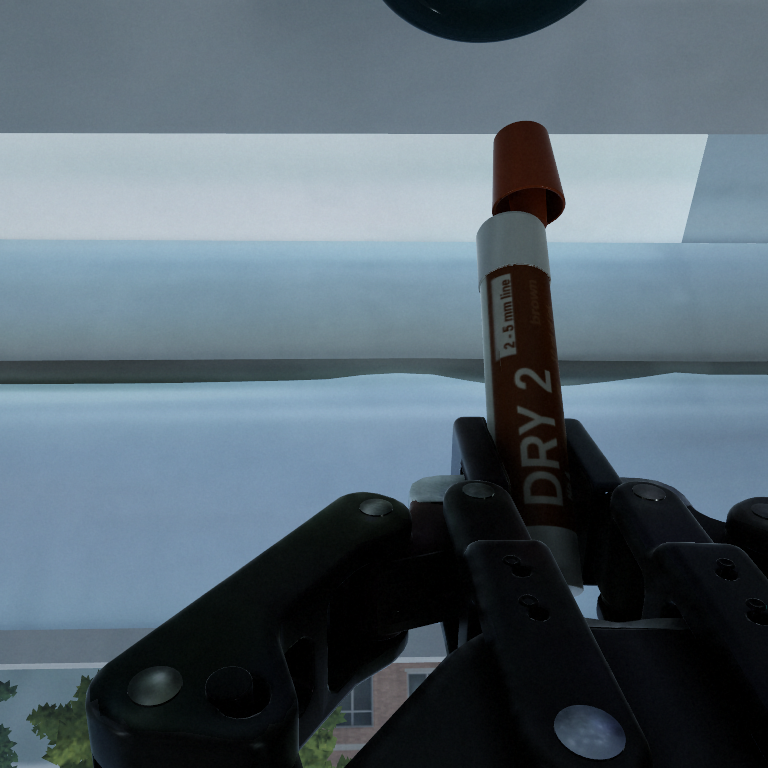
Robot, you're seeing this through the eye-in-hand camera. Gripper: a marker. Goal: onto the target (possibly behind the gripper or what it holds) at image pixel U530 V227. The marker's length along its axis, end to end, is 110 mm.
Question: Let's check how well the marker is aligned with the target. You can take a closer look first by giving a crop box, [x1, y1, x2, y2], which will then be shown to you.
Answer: [440, 180, 610, 350]
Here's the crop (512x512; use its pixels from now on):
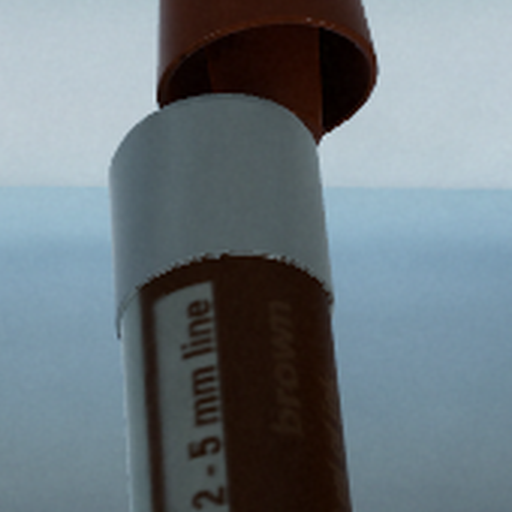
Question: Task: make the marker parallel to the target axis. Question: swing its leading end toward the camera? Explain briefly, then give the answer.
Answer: If it were straight, the marker would be seen about 56° from end-on
It's seen about 50° from end-on
Its back end leans 56 - 50 = 6° toward the camera, so its leading end points away from the camera
=> Yes
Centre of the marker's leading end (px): x=211, y=160
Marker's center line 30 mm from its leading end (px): x=237, y=456
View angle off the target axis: 56°
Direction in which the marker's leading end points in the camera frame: [0.02, -0.88, 0.48]
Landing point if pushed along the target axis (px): x=210, y=150
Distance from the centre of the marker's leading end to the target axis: 5.3 mm
